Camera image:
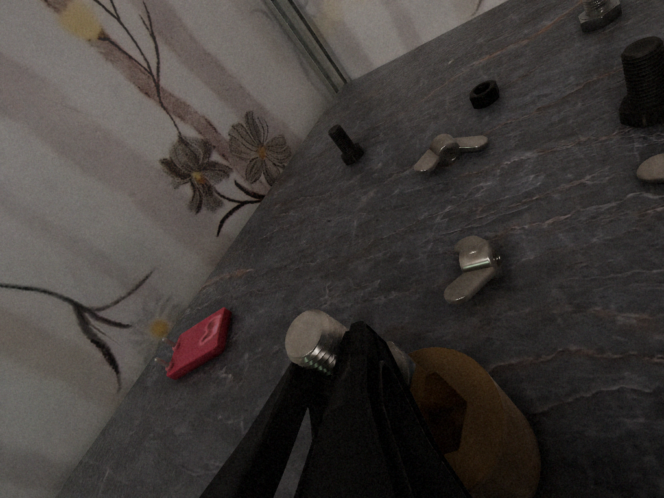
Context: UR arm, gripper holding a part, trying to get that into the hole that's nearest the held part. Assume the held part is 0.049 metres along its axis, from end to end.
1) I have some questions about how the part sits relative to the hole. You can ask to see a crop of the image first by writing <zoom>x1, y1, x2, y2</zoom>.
<zoom>200, 188, 510, 498</zoom>
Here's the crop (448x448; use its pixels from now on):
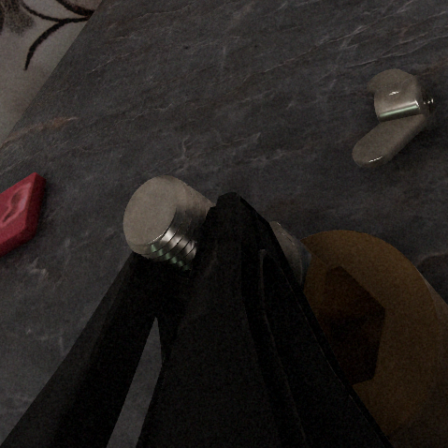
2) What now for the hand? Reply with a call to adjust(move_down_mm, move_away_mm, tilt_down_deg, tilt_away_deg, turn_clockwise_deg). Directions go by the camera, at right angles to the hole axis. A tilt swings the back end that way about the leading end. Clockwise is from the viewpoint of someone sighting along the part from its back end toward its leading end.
adjust(0.3, -8.4, -4, 4, 0)
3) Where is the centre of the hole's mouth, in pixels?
[326, 327]
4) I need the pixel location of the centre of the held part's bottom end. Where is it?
[279, 288]
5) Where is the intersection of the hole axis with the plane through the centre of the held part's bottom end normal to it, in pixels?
[302, 308]
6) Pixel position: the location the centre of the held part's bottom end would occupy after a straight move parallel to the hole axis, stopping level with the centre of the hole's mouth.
[302, 307]
